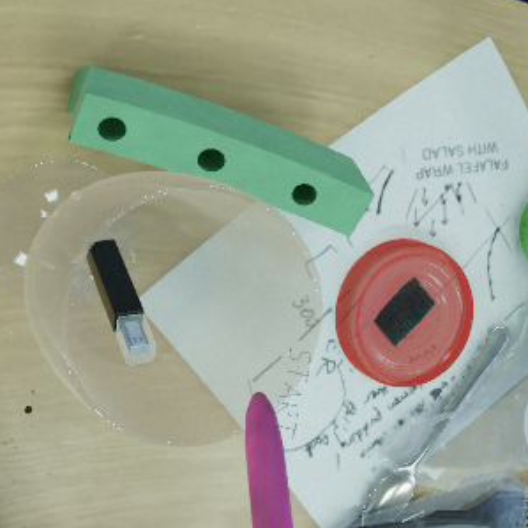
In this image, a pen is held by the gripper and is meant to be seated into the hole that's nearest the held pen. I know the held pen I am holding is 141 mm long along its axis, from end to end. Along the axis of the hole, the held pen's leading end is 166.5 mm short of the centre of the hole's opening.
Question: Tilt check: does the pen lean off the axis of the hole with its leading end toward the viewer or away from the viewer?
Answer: toward
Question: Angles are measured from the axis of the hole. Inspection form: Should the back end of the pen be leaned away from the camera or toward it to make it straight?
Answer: The back end should be leaned 13° toward the camera.
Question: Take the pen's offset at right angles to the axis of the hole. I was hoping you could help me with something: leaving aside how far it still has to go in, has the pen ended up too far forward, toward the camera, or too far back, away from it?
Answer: back
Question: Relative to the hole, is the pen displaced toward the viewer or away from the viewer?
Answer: Away from the viewer
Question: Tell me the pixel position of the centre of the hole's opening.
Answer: (211, 160)
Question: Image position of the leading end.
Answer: (258, 393)
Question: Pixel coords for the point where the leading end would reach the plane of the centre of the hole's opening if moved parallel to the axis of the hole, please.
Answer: (211, 164)
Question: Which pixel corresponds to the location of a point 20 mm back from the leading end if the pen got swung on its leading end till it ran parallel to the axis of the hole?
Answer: (267, 441)
